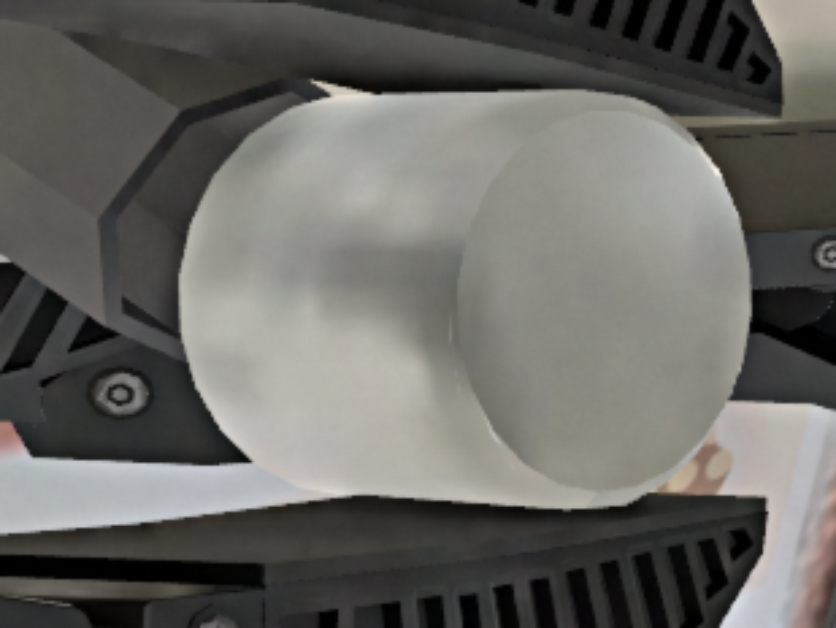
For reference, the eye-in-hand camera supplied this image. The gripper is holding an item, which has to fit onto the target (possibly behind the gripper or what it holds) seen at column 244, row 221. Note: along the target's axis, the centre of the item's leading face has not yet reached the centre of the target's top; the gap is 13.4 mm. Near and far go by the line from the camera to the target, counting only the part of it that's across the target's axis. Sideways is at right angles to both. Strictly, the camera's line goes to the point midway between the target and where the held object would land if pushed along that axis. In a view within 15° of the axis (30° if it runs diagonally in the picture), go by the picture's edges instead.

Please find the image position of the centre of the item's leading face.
(362, 294)
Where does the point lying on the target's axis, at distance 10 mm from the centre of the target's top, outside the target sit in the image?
(331, 278)
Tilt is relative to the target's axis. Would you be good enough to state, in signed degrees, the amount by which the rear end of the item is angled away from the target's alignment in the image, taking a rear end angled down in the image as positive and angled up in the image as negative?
-21°
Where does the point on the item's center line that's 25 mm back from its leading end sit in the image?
(606, 300)
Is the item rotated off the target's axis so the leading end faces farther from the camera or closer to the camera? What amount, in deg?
farther, 15°
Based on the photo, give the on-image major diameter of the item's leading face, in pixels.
401 px
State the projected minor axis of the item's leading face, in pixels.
342 px
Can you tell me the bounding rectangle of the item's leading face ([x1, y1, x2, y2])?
[179, 95, 521, 495]
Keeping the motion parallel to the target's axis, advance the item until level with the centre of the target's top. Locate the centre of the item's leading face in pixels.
(245, 218)
